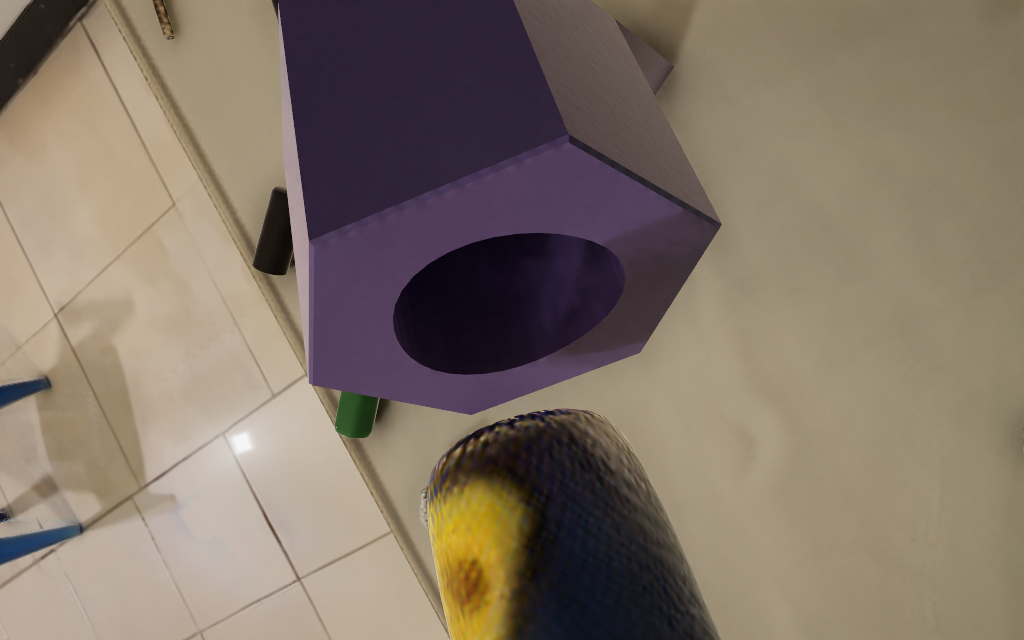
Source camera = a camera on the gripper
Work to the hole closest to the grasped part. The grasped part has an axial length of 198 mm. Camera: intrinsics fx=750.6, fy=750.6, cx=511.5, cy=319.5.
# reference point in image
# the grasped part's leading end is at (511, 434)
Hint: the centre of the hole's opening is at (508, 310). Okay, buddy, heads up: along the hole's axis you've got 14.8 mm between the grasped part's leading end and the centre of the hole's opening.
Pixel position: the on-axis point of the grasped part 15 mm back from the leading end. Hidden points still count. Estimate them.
(547, 542)
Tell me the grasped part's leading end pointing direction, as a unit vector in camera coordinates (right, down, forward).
[-0.31, -0.84, 0.44]
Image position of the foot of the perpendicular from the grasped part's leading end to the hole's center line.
(536, 403)
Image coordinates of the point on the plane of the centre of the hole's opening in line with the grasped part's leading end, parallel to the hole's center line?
(486, 344)
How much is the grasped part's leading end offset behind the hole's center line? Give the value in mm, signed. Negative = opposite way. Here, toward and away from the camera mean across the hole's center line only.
7
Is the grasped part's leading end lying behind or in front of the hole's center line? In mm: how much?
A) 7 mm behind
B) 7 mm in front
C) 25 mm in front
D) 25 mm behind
A
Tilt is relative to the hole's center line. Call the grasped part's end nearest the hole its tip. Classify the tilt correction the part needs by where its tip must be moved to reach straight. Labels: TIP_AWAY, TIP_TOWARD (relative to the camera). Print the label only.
TIP_AWAY
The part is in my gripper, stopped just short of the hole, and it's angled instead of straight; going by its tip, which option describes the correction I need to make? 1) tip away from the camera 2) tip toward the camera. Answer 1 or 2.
1
